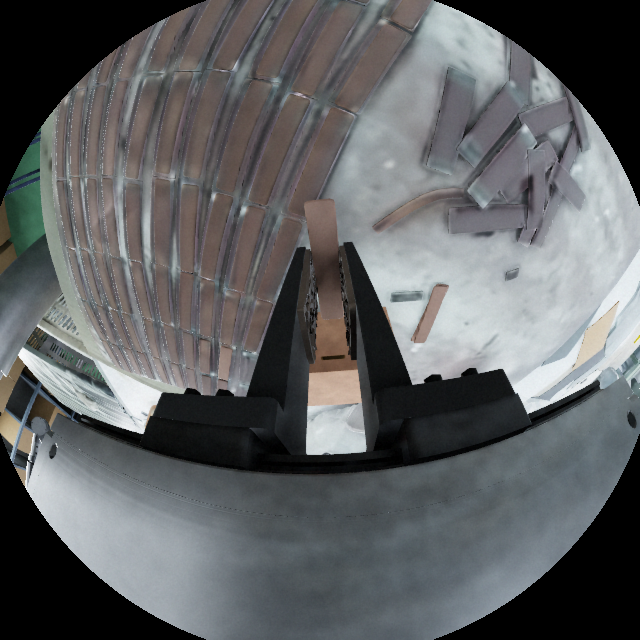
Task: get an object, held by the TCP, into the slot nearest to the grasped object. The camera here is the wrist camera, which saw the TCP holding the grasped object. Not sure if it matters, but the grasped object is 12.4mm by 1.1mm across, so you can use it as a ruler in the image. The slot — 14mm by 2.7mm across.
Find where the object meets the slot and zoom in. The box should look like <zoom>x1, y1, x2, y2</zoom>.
<zoom>230, 210, 400, 380</zoom>
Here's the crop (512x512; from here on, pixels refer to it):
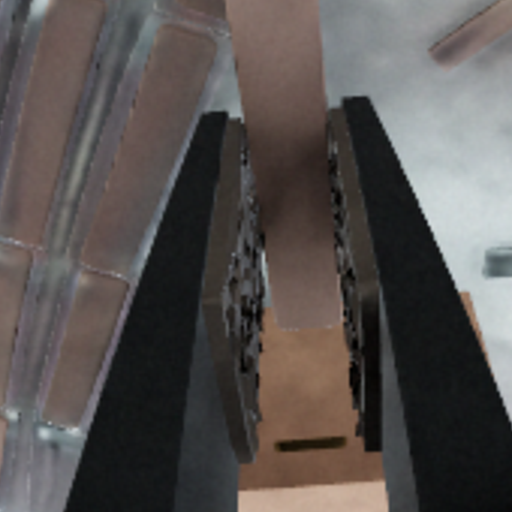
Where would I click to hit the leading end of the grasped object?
(309, 329)
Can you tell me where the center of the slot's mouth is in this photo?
(310, 444)
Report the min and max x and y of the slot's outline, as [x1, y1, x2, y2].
[277, 437, 342, 451]
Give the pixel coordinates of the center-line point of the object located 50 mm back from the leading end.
(280, 73)
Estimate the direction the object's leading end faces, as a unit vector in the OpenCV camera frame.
[0.11, 0.71, 0.69]
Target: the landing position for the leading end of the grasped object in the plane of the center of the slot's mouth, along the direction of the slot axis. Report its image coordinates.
(320, 429)
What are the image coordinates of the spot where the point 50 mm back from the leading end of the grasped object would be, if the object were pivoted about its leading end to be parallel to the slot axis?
(279, 75)
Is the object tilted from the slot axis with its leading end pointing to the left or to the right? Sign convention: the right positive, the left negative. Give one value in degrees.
0
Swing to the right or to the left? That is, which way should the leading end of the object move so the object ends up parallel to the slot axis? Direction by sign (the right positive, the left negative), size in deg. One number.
0
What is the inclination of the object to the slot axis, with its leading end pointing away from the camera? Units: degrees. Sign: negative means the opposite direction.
0
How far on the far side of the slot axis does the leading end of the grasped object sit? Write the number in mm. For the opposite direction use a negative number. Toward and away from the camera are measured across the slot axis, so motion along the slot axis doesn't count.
+3.7
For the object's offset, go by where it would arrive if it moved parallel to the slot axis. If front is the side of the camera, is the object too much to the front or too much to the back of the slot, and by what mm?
Too much to the back, 3.7 mm.
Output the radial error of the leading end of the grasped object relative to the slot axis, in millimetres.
4.4 mm
